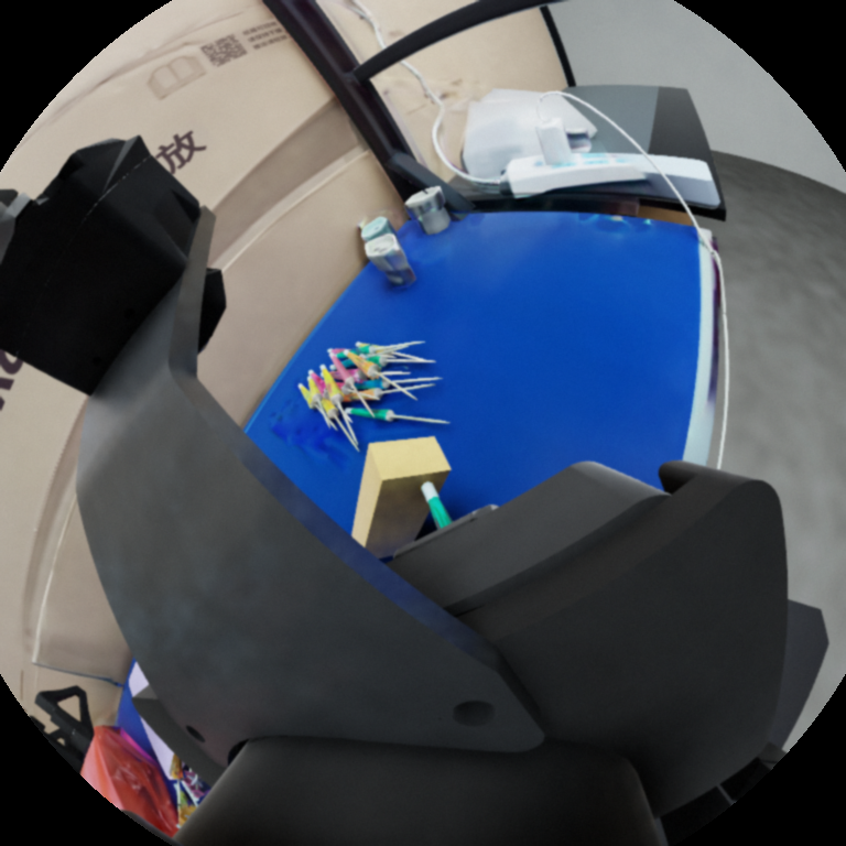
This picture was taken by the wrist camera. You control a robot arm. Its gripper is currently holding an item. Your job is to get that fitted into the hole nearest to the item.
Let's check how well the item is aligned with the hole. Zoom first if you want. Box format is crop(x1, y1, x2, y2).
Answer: crop(360, 430, 480, 550)
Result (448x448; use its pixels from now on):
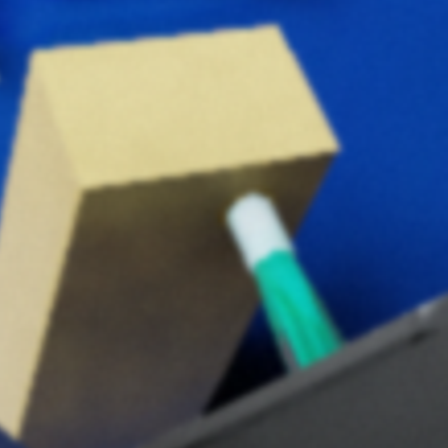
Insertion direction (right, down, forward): [-0.35, -0.70, 0.62]
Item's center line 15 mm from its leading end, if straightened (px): x=293, y=312
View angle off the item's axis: 64°
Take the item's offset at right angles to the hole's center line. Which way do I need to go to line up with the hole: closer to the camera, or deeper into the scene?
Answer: Deeper into the scene.
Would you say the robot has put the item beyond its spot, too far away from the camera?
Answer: No
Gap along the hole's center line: 2 mm
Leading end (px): x=245, y=203
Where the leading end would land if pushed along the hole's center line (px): x=239, y=190
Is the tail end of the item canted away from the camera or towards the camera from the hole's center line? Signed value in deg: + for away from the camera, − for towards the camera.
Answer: 3
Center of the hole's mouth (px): x=246, y=209
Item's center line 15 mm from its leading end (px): x=296, y=314
